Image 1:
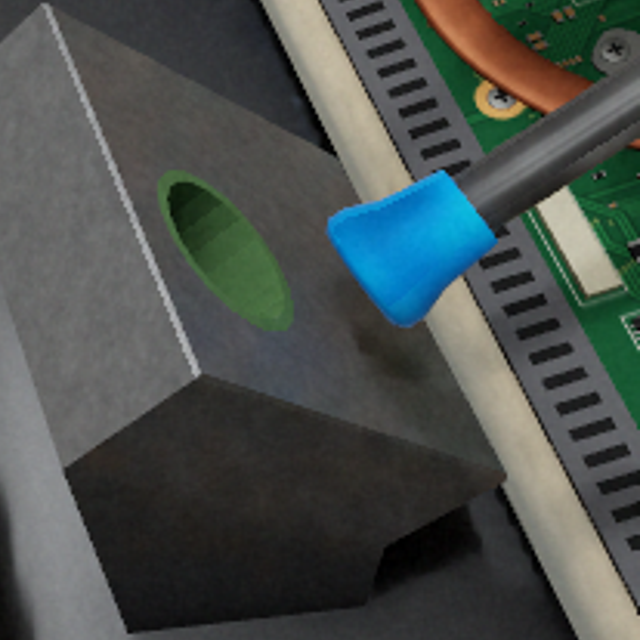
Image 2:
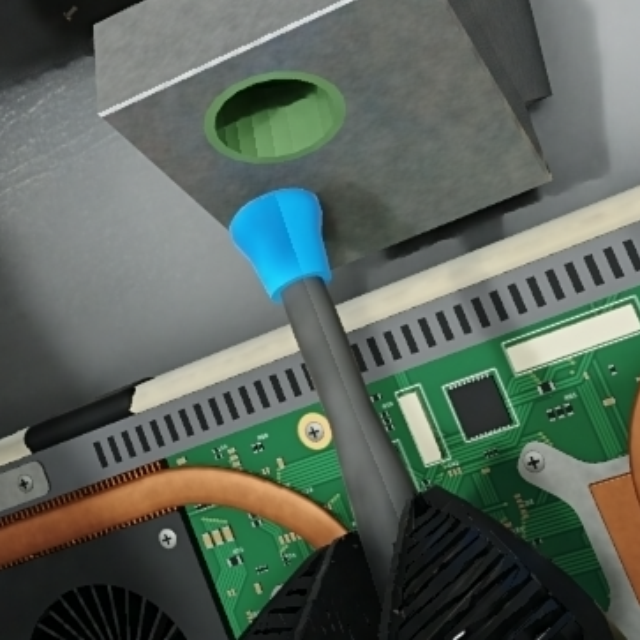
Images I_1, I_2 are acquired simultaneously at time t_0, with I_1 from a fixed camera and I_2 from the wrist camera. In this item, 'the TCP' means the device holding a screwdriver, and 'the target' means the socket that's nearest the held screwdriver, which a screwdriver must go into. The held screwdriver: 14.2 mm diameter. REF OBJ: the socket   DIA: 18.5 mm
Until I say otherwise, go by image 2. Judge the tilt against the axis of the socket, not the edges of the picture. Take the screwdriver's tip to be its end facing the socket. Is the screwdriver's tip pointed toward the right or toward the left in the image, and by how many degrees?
Toward the left, 10.5°

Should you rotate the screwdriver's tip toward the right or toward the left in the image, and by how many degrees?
Toward the right, 10.5°

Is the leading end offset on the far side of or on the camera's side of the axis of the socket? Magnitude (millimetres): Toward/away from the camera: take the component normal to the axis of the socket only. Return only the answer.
Far side, 11.4 mm

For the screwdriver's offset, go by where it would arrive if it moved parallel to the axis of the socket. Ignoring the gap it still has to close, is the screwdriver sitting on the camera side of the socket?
No

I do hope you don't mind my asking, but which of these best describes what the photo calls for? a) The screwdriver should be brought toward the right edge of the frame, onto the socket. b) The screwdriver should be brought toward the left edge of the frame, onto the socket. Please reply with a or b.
a

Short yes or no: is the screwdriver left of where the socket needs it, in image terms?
Yes

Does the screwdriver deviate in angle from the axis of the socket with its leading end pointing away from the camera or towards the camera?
Towards

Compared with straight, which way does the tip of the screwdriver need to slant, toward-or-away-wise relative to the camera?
Away from the camera

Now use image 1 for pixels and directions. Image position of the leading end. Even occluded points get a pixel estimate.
(360, 278)

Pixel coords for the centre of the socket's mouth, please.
(226, 248)

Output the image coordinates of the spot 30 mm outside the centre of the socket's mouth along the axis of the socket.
(457, 78)

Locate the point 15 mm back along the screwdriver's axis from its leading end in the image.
(483, 197)

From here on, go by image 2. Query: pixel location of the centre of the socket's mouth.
(275, 119)

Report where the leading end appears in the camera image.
(271, 209)

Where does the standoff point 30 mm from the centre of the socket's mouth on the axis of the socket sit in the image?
(306, 290)

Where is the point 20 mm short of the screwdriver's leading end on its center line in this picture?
(316, 326)

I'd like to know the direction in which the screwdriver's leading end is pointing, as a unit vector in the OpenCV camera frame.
[-0.36, -0.80, 0.49]

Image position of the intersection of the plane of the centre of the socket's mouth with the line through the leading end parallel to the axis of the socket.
(264, 166)

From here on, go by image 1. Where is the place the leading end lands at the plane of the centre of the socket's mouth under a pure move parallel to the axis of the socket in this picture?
(299, 319)

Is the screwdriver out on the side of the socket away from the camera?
Yes

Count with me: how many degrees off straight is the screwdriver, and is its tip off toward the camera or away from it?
14.3 degrees, toward the camera.

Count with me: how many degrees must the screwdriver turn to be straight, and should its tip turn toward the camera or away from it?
14.3 degrees, away from the camera.
